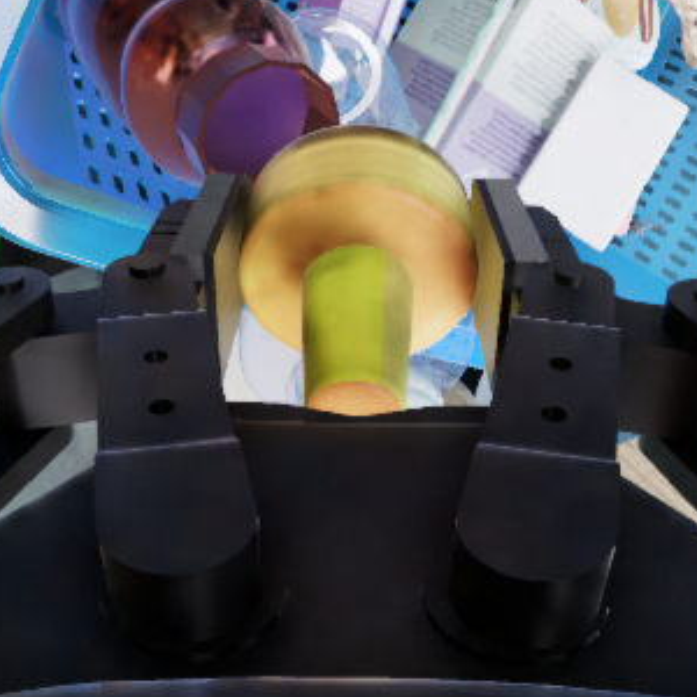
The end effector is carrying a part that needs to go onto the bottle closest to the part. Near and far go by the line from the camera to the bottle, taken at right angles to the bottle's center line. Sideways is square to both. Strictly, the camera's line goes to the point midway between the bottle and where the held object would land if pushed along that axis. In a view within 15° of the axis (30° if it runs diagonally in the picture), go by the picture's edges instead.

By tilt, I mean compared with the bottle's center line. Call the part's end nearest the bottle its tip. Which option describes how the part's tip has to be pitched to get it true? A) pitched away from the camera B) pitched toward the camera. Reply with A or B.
B
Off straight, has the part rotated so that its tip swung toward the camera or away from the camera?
Away from the camera
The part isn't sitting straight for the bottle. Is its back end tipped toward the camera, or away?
Toward
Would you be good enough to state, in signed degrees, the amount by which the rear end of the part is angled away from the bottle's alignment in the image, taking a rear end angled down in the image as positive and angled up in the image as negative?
+26.6°
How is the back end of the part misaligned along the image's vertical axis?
Tilted down
